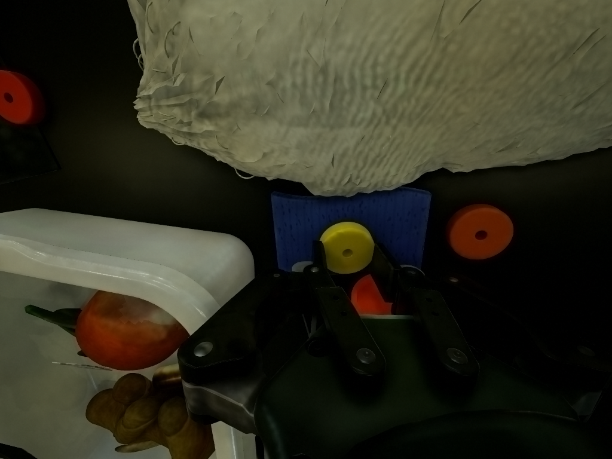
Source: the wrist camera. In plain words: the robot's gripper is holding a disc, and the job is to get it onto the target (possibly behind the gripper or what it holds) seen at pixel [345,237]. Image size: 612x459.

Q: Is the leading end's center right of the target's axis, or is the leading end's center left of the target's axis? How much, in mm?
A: 0.3 mm right

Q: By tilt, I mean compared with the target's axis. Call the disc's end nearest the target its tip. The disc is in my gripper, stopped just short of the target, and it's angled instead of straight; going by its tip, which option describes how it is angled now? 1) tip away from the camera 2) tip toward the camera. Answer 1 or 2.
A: 2

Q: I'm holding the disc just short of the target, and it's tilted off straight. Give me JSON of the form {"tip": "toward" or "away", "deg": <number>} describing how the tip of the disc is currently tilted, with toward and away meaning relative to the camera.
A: {"tip": "toward", "deg": 7}

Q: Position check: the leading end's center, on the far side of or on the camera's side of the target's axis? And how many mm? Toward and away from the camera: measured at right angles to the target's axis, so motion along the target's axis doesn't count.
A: 1.6 mm to the far side

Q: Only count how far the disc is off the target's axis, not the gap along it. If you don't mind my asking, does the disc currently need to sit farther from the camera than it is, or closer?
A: closer

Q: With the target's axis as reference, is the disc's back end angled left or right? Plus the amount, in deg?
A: 13° right
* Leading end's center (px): (345, 244)
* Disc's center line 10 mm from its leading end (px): (347, 252)
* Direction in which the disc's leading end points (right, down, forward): [-0.02, -0.52, 0.86]
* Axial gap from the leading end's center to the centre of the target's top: 7.3 mm
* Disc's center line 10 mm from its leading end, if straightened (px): (344, 250)
